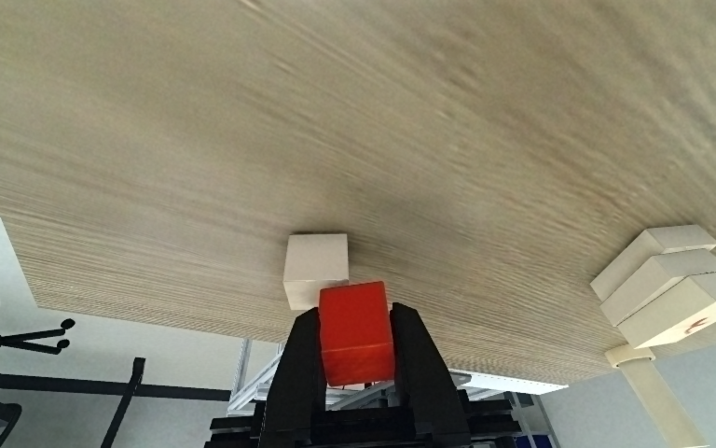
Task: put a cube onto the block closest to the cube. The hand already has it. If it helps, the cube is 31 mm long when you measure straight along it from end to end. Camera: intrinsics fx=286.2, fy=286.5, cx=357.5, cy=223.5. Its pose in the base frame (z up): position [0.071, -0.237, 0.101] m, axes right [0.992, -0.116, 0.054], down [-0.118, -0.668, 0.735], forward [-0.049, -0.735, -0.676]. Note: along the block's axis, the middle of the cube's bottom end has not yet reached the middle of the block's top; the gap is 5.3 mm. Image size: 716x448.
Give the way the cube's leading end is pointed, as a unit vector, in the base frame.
[-0.01, -0.19, -0.98]
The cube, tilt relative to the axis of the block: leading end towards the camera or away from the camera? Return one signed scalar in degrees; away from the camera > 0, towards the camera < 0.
11
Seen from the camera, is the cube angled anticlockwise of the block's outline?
Yes
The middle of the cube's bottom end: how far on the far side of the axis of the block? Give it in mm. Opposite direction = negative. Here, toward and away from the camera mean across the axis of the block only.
-1.4
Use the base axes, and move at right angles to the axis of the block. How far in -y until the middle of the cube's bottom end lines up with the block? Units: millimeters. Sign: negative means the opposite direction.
-1.7
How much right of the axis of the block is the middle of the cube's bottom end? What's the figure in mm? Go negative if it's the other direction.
18.3
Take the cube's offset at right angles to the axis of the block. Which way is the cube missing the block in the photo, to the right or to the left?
It's missing it to the right.
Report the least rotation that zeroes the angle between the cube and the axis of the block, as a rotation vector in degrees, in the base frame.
[11, -1, 0]
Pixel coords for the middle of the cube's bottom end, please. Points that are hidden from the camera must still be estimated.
[355, 303]
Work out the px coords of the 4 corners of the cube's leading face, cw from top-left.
[318, 288], [383, 279], [388, 317], [331, 325]
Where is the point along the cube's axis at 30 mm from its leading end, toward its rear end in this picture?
[358, 366]
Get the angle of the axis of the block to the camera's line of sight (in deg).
61°
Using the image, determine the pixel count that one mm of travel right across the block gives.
2.0
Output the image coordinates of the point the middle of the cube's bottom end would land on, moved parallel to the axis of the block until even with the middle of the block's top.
[355, 294]
